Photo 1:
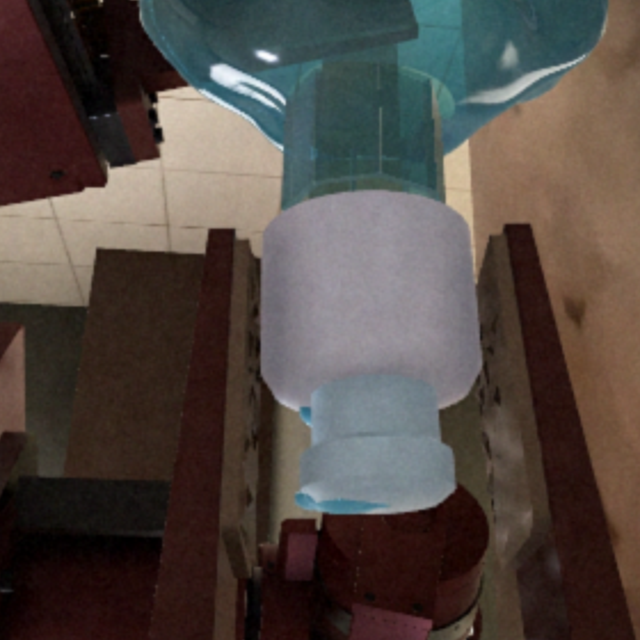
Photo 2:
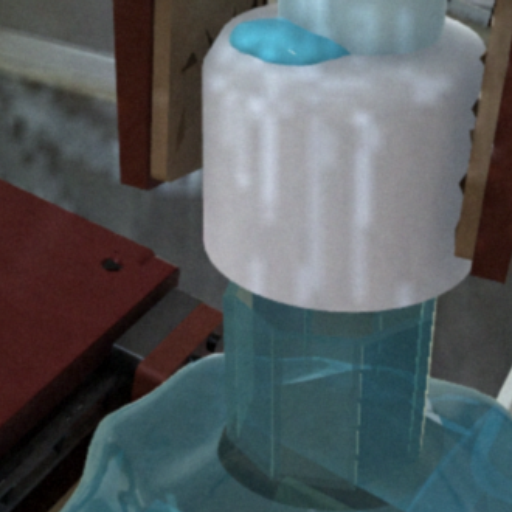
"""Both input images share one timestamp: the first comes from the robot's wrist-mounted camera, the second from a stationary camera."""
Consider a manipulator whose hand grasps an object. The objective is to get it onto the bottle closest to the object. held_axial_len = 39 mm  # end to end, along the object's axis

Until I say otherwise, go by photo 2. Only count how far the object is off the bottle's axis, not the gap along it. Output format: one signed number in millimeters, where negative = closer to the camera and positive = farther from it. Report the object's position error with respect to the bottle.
1.5
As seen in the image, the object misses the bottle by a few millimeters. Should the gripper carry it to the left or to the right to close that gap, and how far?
To the left, 0.6 mm
